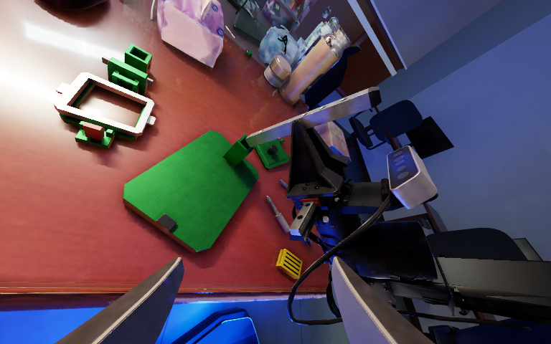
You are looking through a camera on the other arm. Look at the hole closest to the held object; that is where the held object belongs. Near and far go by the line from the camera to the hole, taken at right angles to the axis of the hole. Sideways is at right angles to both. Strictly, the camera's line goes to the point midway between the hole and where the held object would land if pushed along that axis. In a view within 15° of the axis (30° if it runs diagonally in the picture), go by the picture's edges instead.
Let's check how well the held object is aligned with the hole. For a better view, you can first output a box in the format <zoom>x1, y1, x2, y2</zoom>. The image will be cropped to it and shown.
<zoom>200, 80, 300, 180</zoom>
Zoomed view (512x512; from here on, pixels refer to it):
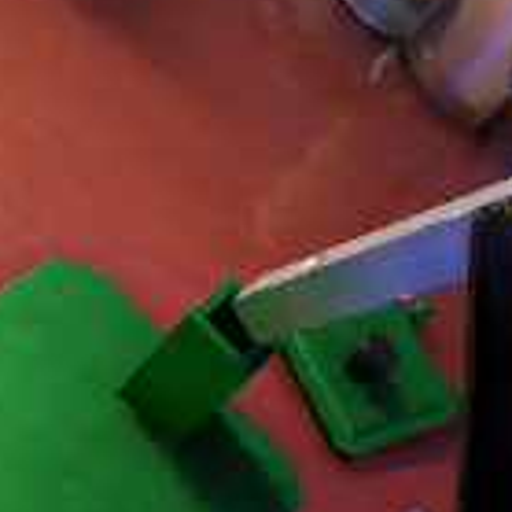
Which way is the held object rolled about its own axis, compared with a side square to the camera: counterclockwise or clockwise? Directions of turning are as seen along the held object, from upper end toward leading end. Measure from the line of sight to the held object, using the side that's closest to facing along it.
Counterclockwise
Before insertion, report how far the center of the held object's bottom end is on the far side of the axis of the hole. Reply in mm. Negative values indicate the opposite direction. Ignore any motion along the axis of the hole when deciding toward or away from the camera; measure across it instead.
-0.6
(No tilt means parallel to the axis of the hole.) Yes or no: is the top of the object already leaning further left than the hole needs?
no
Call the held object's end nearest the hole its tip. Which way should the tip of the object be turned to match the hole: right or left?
Right
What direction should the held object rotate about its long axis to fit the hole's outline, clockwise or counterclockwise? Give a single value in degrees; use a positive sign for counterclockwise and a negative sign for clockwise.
2
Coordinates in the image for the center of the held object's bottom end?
(253, 312)
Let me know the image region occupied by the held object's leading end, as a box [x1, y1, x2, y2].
[228, 281, 277, 344]
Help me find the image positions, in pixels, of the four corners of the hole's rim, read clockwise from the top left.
(206, 317), (234, 292), (273, 332), (248, 358)
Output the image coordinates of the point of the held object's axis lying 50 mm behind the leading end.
(399, 260)
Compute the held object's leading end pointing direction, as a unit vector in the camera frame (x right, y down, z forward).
[-0.79, 0.14, 0.60]
